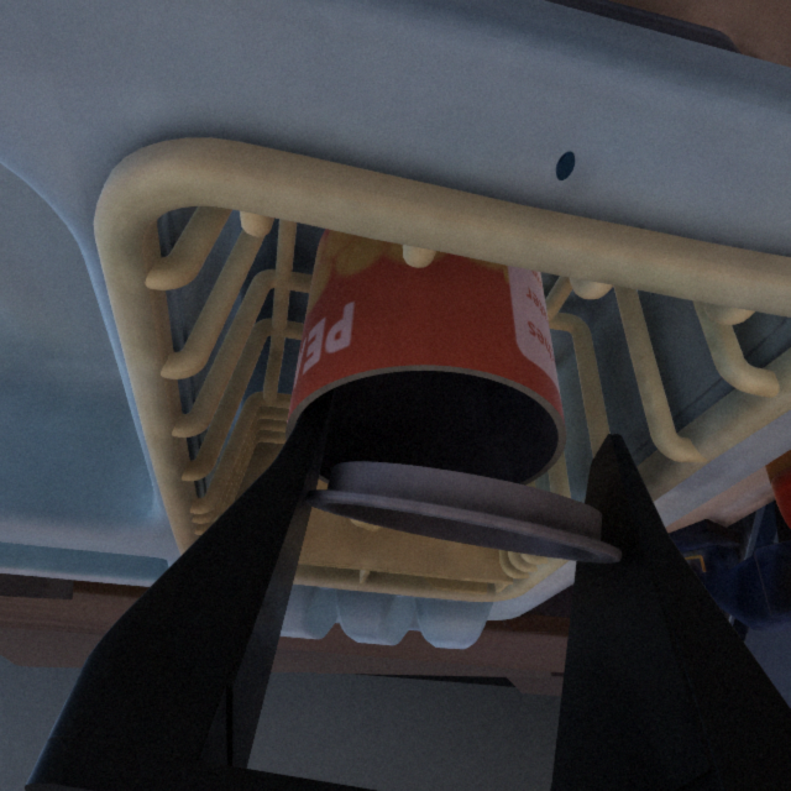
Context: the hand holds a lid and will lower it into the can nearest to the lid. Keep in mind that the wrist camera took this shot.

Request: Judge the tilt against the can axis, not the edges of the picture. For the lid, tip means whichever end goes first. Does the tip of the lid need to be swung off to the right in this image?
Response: No.
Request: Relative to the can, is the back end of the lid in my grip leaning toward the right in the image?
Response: No
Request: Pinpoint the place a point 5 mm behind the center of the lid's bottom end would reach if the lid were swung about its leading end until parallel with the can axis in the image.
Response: (463,515)
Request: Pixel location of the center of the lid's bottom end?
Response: (463,494)
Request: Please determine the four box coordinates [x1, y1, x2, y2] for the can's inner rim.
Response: [292, 370, 557, 499]
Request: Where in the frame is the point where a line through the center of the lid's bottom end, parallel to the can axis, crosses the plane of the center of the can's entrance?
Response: (462,451)
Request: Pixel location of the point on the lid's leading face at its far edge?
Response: (465,509)
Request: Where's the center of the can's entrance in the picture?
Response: (424,446)
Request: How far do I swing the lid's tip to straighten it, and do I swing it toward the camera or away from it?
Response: 17°, away from the camera
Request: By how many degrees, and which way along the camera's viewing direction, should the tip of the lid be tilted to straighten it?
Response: 17° away from the camera
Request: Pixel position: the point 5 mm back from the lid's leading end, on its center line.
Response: (459,517)
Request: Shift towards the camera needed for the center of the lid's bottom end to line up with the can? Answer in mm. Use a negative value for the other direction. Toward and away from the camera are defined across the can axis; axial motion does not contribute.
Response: 2.2
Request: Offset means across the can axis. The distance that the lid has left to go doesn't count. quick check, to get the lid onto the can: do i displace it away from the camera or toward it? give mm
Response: toward the camera, 2.2 mm
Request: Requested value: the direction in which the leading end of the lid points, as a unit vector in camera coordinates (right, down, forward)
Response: [0.19, -0.95, 0.26]
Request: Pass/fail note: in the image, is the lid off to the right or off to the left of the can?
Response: Off to the right
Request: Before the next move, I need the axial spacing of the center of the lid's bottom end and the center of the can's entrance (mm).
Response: 10.5 mm
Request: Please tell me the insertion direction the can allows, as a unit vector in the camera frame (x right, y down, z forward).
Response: [0.04, -0.83, 0.55]
